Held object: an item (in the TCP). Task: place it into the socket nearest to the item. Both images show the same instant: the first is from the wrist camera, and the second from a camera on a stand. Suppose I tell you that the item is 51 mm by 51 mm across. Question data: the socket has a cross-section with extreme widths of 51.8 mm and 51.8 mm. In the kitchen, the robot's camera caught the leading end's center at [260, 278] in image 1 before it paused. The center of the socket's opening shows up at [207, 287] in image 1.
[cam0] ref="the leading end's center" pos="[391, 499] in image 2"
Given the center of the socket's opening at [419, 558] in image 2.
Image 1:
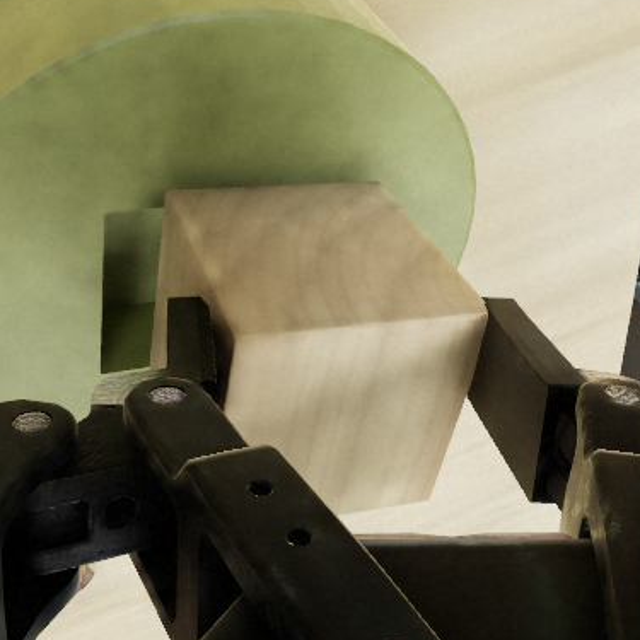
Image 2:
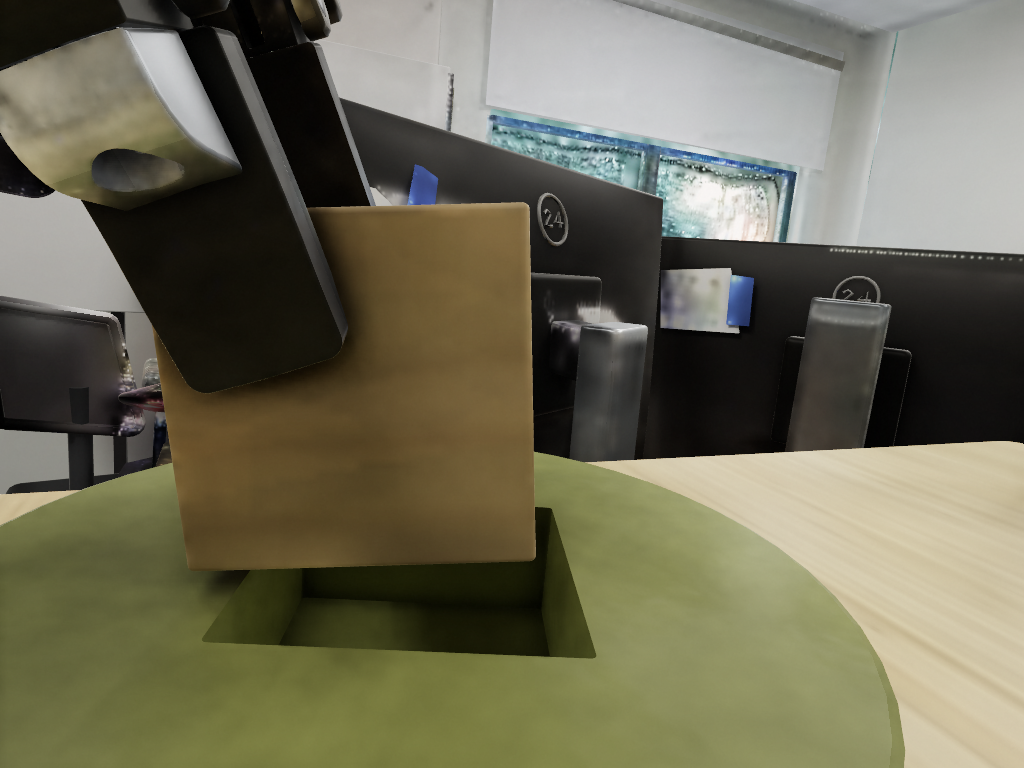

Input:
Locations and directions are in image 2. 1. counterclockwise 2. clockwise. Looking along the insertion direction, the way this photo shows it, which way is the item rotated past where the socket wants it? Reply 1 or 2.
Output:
2
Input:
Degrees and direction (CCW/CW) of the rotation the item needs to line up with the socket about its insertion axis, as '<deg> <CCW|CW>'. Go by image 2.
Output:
2 CCW
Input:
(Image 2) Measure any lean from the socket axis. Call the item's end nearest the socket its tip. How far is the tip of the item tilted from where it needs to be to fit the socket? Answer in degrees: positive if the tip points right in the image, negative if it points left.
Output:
+7°
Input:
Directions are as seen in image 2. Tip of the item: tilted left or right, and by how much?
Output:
Right by 7°
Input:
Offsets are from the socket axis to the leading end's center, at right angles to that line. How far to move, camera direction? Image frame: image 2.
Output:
11.3 mm toward the camera.
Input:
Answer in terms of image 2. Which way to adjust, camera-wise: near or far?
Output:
Near.
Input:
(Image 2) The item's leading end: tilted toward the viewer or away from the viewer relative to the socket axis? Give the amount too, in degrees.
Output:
0 deg
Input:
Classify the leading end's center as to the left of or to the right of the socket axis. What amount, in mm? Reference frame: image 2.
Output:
5.6 mm left
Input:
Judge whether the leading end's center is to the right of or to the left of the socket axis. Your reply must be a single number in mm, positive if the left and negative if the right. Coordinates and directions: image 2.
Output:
+5.6
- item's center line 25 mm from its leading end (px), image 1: [297, 344]
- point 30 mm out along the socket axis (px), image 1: [245, 378]
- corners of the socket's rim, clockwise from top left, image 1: [104, 213], [324, 191], [289, 346], [100, 374]
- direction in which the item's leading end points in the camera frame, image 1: [-0.28, -0.54, 0.79]
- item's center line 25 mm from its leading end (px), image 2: [382, 367]
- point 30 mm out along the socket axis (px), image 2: [430, 387]
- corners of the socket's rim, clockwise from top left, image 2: [305, 493], [551, 507], [597, 658], [199, 642]
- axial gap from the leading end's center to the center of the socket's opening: 5.9 mm
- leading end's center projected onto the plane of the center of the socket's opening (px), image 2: [389, 529]
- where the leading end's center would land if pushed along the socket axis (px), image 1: [252, 262]
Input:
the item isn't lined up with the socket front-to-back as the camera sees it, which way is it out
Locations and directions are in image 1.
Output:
forward, toward the camera
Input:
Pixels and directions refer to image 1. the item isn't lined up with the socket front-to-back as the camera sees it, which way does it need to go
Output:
back, away from the camera
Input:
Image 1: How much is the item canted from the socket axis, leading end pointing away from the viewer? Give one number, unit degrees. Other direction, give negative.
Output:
+6
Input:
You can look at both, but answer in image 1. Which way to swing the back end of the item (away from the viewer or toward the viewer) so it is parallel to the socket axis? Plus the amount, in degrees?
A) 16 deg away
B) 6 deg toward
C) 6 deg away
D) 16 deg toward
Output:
C
